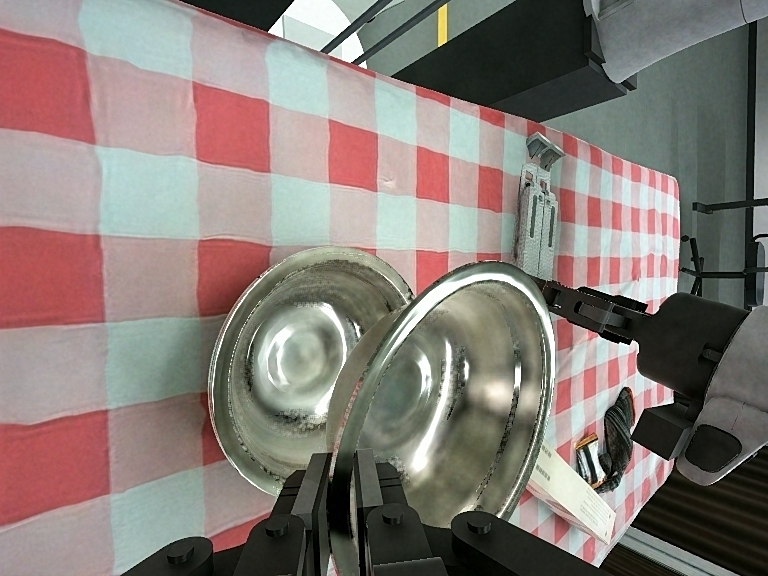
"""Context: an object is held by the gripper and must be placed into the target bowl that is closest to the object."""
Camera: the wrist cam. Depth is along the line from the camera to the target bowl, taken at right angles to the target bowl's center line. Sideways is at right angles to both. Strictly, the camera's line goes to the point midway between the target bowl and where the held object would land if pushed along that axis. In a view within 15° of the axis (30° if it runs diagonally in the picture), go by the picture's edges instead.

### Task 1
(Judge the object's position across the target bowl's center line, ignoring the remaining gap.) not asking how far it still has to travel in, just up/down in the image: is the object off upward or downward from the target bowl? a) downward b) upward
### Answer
a
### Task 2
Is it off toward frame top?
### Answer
No
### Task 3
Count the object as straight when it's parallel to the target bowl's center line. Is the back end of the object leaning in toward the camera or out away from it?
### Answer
away
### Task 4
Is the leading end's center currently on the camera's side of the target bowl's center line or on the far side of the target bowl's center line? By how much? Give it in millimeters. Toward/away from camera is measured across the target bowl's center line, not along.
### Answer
Far side, 6 mm
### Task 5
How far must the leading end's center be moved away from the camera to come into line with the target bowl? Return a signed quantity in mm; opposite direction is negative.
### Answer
-6
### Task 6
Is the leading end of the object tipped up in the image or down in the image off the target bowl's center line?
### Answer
Up
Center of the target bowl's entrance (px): (340, 371)
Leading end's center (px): (396, 393)
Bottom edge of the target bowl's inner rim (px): (300, 488)
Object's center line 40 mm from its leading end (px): (466, 428)
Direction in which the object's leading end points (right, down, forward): [-0.66, -0.15, 0.73]
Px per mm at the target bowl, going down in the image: 1.9
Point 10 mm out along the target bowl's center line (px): (351, 375)
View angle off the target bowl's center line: 36.1°
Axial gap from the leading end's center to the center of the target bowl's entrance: 39 mm
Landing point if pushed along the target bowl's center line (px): (348, 377)
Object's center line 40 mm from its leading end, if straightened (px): (465, 416)
